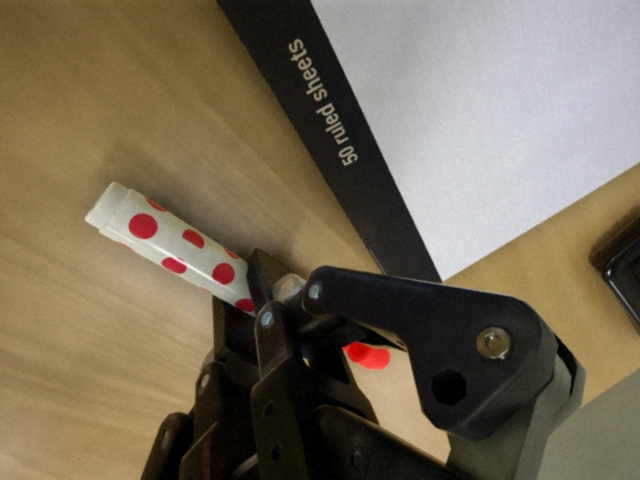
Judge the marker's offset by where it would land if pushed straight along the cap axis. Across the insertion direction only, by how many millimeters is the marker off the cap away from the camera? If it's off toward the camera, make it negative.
-3.7 mm
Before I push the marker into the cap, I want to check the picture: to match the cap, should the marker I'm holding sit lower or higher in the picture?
higher
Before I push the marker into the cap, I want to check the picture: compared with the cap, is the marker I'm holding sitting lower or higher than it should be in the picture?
lower
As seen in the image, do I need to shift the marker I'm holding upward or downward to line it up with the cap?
upward
